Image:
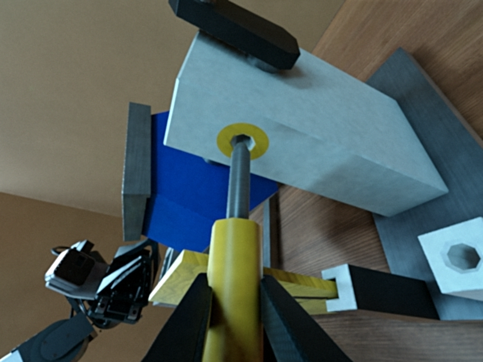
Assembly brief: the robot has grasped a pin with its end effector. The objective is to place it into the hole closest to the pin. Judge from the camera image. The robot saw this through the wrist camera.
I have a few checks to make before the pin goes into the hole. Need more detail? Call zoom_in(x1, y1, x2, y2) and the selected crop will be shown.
zoom_in(160, 80, 290, 210)
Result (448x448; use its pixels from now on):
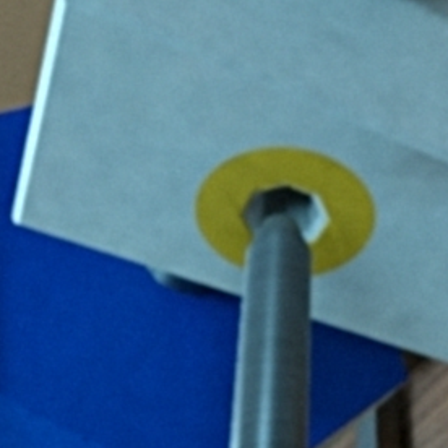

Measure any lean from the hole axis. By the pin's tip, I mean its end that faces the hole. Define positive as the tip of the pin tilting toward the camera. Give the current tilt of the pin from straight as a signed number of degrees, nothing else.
5

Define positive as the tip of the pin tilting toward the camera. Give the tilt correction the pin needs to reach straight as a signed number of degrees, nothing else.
-5

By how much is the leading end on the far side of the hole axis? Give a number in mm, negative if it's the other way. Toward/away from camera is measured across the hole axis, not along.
-9

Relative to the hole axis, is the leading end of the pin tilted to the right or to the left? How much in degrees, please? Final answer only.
Left, 1°

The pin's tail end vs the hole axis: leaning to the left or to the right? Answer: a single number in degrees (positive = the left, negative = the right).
-1

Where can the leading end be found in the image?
(281, 223)

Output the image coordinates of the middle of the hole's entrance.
(284, 219)

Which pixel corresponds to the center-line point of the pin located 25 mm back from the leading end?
(271, 403)

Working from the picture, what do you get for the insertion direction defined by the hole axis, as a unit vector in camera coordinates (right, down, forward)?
[0.06, -0.81, 0.58]

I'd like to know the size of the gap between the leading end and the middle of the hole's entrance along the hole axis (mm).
10 mm

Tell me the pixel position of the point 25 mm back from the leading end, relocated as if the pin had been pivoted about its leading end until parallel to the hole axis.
(267, 392)
